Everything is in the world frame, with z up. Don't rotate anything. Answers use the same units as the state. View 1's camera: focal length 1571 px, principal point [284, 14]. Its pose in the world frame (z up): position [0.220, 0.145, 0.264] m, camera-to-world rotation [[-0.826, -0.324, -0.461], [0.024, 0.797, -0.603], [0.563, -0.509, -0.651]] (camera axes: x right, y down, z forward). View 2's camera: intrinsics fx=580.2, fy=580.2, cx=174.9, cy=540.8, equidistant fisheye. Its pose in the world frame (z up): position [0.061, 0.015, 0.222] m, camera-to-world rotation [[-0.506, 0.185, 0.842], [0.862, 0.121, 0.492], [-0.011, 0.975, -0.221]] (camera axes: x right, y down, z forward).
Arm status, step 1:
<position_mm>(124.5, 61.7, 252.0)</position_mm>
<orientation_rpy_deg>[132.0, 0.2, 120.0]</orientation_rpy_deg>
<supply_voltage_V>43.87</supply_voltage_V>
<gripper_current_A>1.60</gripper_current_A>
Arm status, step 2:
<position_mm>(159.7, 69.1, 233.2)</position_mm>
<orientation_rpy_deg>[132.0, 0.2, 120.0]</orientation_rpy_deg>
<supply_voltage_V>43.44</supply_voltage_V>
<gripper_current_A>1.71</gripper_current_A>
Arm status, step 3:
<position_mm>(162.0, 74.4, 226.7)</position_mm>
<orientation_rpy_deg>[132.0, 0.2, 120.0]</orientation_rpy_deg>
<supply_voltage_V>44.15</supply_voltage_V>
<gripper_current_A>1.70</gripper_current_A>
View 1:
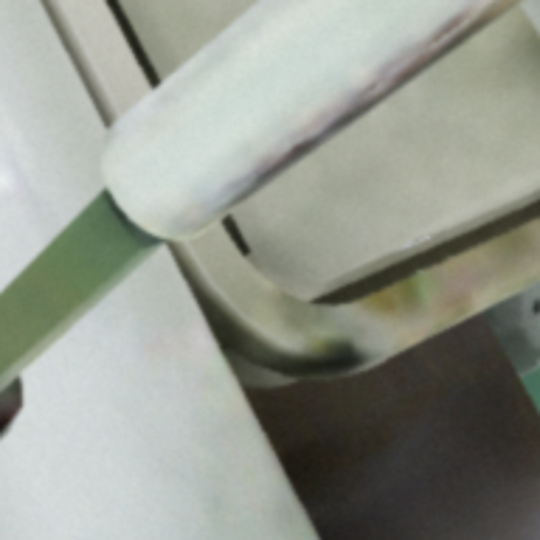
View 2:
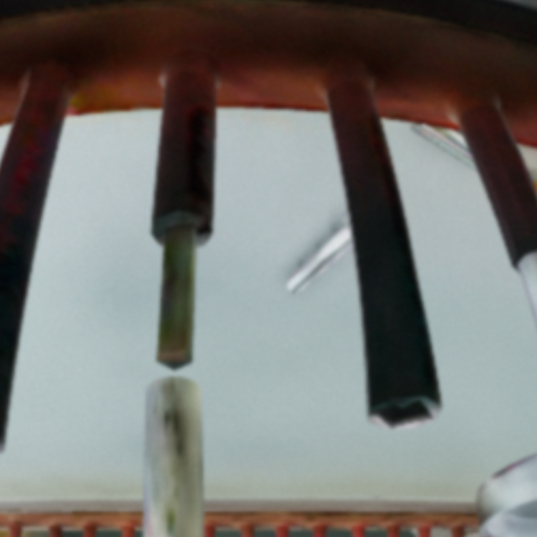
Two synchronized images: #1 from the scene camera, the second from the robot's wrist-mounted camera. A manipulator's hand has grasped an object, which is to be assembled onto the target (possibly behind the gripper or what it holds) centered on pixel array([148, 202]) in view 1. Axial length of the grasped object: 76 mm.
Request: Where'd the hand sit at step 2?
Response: (159.7, 69.1, 233.2)

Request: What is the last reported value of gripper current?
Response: 1.70 A

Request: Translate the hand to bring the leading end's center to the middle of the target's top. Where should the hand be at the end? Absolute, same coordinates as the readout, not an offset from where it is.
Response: (159.6, 73.2, 220.5)
